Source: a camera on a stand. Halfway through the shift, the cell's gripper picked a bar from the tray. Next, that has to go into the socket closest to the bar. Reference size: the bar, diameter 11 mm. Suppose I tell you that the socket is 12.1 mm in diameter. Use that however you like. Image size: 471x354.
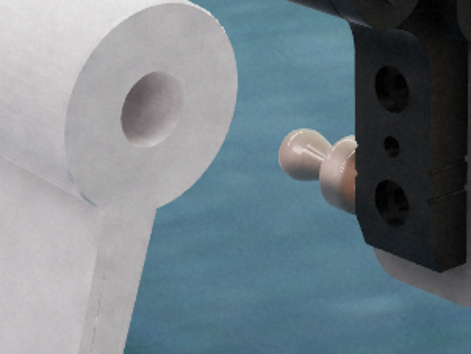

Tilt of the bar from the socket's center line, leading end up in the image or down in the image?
down
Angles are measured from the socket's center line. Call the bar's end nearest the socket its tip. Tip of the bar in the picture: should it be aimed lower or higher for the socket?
higher
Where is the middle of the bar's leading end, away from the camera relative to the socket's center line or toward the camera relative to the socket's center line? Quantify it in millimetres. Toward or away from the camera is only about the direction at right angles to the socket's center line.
7.7 mm away
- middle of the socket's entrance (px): (152, 109)
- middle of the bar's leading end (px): (291, 150)
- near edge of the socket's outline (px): (126, 96)
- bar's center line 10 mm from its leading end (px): (338, 168)
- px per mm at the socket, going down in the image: 6.6
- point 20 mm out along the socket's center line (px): (238, 151)
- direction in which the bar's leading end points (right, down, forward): [-0.63, -0.24, 0.73]
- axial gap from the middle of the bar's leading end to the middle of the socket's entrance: 22.2 mm
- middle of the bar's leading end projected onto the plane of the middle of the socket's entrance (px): (195, 103)
